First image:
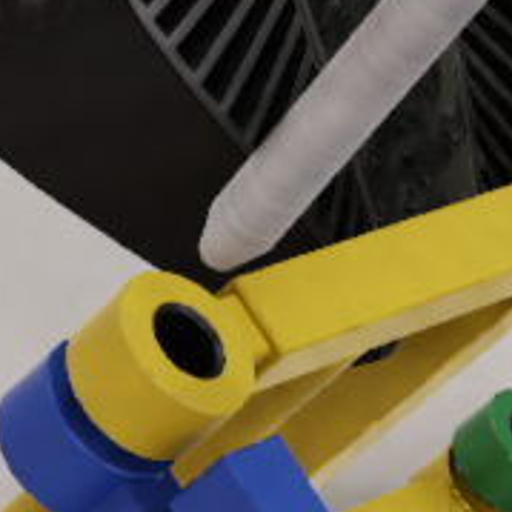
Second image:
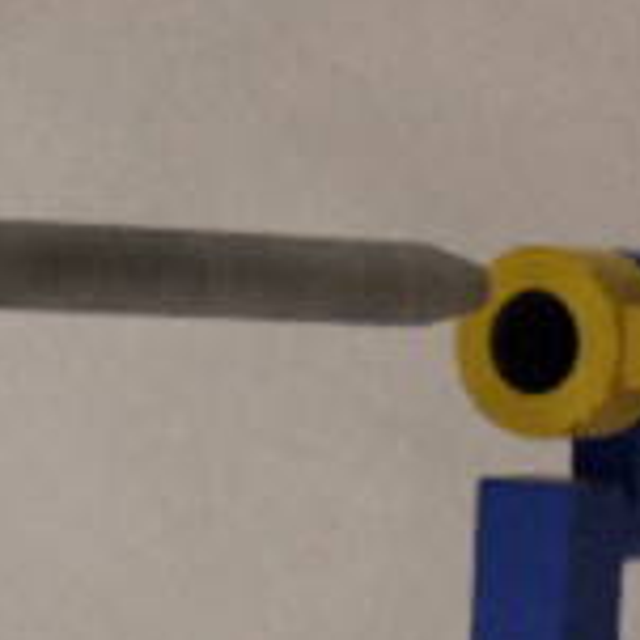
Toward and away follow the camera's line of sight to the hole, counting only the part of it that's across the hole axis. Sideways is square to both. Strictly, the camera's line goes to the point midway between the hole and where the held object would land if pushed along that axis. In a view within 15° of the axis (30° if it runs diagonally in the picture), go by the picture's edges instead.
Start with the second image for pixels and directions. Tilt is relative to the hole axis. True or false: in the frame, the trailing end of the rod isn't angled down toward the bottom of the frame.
True
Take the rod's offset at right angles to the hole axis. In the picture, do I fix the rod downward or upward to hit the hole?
Fix it downward in the picture.
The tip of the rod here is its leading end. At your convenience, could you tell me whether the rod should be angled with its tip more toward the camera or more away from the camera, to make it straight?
Away
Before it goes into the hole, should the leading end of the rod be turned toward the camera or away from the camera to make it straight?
away
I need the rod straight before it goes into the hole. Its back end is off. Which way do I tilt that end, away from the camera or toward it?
Toward the camera.
